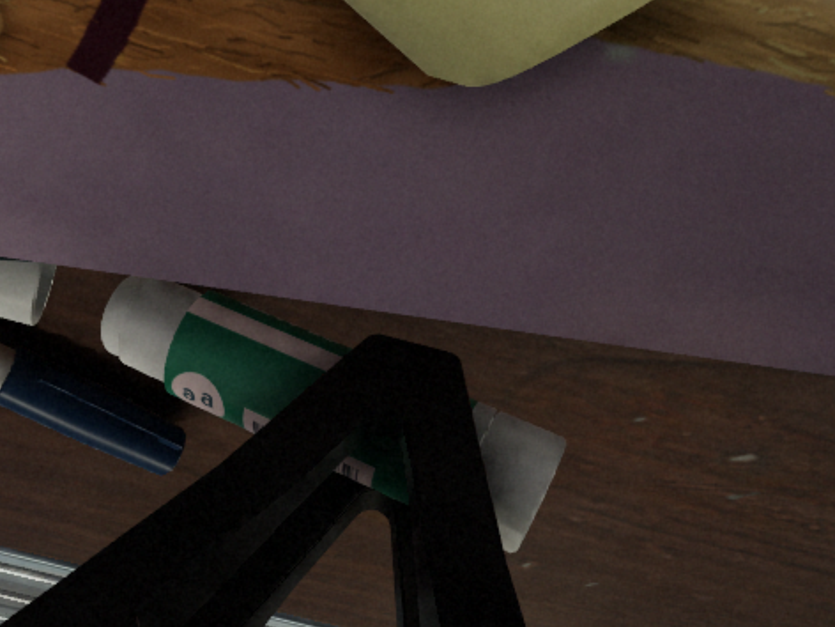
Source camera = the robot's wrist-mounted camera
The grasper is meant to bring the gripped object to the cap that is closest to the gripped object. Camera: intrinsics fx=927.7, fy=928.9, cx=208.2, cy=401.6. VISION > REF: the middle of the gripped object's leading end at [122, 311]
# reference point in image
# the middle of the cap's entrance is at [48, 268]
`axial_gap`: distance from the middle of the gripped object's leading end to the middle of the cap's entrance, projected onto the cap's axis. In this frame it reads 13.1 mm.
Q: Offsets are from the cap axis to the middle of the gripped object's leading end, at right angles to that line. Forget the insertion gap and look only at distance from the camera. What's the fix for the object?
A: Move it toward the camera.

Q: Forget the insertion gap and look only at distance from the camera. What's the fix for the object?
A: Move it toward the camera.

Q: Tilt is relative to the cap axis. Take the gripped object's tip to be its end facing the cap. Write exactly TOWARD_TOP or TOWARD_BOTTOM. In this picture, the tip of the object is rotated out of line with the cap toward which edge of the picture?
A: TOWARD_TOP

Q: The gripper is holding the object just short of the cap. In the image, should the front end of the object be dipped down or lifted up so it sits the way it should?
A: down

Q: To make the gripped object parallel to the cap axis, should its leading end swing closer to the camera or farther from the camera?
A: closer
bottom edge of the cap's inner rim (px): [36, 318]
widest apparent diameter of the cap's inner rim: 102 px
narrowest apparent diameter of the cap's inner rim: 13 px
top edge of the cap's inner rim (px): [61, 218]
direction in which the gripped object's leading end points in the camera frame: [-0.86, -0.40, 0.31]
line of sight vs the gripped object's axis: 65°
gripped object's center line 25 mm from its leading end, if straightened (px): [259, 347]
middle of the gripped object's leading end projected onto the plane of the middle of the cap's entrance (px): [49, 292]
